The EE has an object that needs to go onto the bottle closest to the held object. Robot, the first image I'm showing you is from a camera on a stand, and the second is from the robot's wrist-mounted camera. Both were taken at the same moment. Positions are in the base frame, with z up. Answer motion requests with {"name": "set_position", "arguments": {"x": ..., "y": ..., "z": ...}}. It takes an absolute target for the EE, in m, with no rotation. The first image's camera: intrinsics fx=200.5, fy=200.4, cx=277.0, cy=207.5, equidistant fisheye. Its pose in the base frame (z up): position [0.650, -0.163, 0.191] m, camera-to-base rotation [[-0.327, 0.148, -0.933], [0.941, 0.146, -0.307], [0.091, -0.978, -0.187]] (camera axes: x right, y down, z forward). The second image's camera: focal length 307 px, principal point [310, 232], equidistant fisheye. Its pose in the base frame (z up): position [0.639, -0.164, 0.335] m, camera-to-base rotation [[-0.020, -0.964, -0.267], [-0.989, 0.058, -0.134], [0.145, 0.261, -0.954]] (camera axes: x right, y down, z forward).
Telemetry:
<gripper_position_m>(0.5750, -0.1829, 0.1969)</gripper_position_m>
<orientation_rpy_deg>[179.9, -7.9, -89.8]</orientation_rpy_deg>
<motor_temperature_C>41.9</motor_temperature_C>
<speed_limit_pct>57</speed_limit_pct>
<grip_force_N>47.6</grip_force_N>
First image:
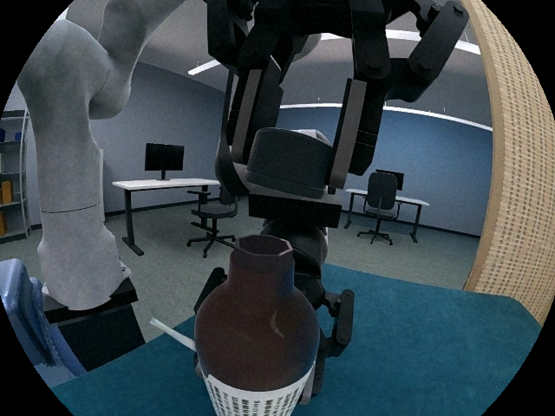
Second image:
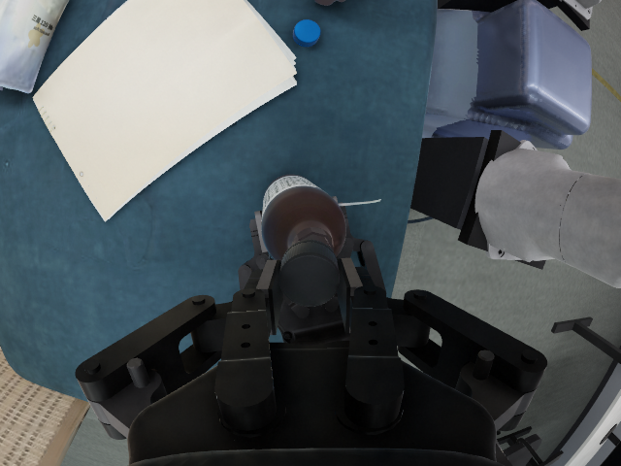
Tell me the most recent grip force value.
47.6 N
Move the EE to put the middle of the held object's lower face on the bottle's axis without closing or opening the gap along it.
{"name": "set_position", "arguments": {"x": 0.5749, "y": -0.1893, "z": 0.1969}}
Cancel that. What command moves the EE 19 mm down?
{"name": "set_position", "arguments": {"x": 0.5750, "y": -0.1829, "z": 0.1779}}
